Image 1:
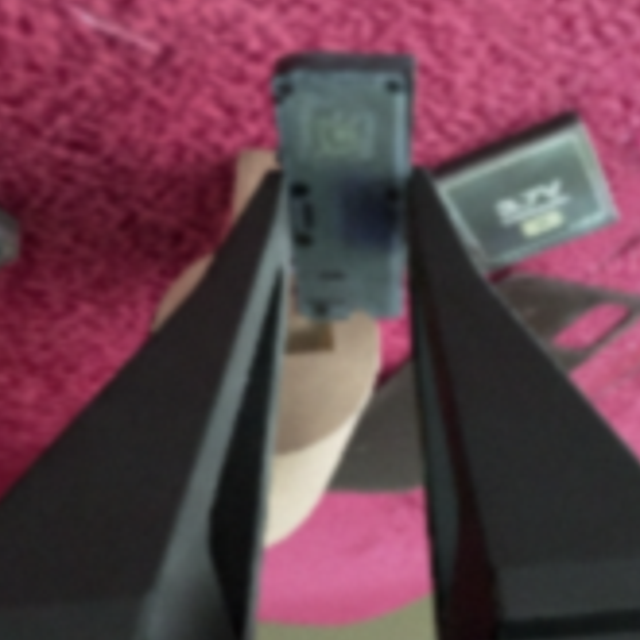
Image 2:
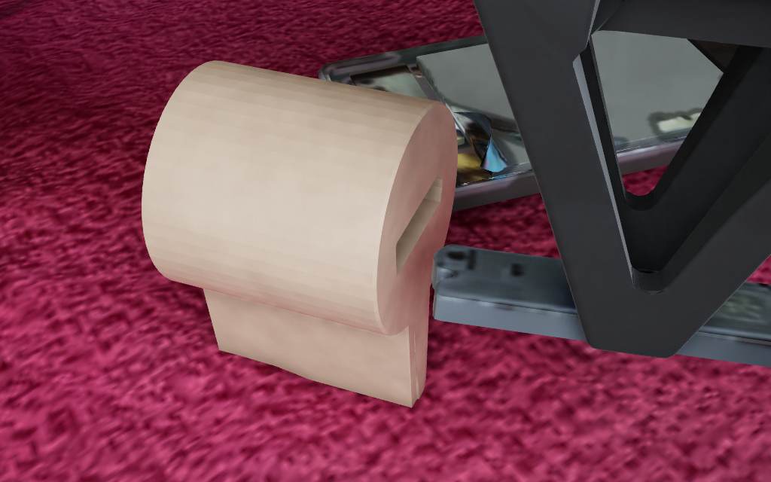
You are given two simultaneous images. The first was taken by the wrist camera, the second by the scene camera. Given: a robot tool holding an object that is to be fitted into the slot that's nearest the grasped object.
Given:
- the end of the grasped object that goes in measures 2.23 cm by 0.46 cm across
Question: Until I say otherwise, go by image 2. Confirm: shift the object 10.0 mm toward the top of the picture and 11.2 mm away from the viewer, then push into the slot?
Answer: No. Tilt the object's back end 6° toward the bottom of the picture and 13° toward the viewer, pivoting on its leading end. Roll it 14° anticlockwise, as seen from its back end. Then make that move, and guide it straight in.

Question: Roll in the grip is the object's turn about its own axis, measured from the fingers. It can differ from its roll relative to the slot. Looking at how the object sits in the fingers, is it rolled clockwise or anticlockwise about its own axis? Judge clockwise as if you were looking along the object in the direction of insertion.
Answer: Clockwise
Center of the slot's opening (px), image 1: [269, 337]
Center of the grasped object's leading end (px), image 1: [351, 312]
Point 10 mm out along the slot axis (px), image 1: [277, 309]
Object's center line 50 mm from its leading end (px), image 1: [343, 135]
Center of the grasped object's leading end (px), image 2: [430, 278]
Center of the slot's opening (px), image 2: [420, 220]
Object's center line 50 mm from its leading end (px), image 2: [713, 314]
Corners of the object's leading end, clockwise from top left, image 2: [435, 244], [433, 266], [424, 314], [426, 291]
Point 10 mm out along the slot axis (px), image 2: [470, 231]
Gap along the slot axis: 7.4 mm
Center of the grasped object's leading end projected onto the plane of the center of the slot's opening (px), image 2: [391, 269]
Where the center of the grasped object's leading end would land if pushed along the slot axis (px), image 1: [343, 332]

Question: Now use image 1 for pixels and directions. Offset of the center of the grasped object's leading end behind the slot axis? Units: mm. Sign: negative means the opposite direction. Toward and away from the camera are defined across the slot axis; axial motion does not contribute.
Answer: +6.1

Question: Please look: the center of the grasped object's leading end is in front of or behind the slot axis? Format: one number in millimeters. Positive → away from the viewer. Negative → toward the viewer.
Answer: +6.1
